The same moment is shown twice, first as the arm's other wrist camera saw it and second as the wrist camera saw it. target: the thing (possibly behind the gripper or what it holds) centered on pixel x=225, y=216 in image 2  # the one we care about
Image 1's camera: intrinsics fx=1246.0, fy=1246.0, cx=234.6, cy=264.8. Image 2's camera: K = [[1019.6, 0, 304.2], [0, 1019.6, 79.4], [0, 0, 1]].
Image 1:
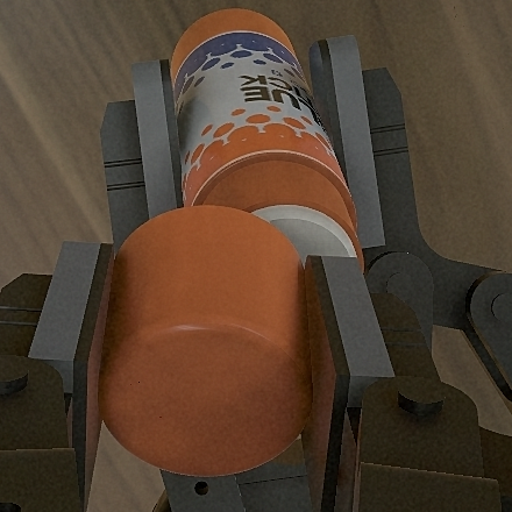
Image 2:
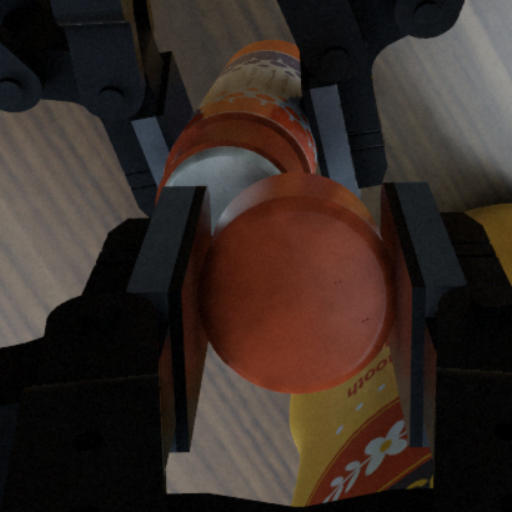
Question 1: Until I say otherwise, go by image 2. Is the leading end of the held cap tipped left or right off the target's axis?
Left
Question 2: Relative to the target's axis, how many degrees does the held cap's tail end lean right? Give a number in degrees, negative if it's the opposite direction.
2
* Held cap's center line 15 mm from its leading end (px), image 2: x=297, y=280
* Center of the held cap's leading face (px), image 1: x=208, y=284
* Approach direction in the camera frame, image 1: [-0.09, -0.47, 0.88]
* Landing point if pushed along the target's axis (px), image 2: x=299, y=238
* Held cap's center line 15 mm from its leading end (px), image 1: x=206, y=355
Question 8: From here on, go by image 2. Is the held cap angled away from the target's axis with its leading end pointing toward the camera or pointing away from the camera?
Away
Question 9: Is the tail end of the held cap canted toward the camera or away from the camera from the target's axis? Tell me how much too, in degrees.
Toward, 10°
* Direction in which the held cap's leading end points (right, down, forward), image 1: [0.00, -0.60, 0.80]
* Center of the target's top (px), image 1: x=285, y=281
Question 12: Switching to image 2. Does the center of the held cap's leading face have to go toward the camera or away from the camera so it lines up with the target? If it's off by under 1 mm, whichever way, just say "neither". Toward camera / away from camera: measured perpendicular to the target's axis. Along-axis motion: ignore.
neither
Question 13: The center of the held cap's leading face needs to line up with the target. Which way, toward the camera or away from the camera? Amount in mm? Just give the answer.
0 mm
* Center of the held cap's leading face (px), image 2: x=296, y=258
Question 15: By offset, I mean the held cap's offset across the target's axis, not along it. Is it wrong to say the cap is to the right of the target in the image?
No
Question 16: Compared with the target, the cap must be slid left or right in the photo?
Left
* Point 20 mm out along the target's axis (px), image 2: x=206, y=261
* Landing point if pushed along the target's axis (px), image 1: x=204, y=256
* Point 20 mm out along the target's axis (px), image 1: x=303, y=352
